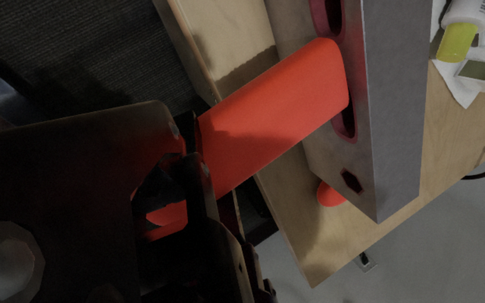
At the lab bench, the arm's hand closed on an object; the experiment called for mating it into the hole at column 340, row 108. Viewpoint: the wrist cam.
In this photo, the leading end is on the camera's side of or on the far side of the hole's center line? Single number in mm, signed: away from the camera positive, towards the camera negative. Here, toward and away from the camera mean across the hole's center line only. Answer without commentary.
-16.7
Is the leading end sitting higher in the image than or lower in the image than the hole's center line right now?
Higher
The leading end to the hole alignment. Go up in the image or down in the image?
Down
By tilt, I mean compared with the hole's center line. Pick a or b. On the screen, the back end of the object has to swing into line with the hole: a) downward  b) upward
b
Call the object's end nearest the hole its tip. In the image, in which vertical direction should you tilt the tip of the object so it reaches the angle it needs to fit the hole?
Down
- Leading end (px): [331, 74]
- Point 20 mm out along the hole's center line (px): [313, 125]
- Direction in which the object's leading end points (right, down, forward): [0.81, -0.57, 0.16]
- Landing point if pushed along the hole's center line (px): [338, 70]
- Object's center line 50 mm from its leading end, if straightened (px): [251, 121]
